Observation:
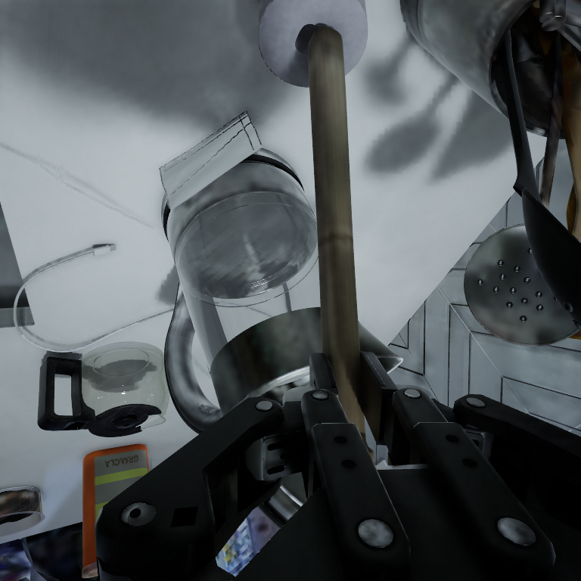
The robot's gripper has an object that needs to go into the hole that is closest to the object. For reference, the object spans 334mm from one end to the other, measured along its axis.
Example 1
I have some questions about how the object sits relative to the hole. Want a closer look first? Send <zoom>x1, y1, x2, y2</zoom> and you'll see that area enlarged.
<zoom>270, 0, 440, 170</zoom>
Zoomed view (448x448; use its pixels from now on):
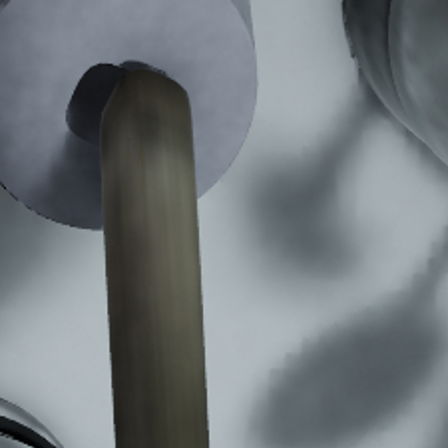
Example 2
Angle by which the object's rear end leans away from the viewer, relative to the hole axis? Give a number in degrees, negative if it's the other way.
1
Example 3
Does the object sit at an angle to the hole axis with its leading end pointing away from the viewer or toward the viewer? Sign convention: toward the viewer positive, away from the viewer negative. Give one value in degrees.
1
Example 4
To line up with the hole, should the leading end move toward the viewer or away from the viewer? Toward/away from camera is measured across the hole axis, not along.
Away
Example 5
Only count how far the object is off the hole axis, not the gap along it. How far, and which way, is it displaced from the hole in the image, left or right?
8 mm right
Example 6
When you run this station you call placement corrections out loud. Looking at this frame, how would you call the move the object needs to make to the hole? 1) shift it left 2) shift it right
1
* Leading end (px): [144, 102]
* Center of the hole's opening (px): [111, 109]
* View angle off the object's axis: 37°
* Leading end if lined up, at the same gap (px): [112, 120]
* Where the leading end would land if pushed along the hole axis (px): [144, 91]
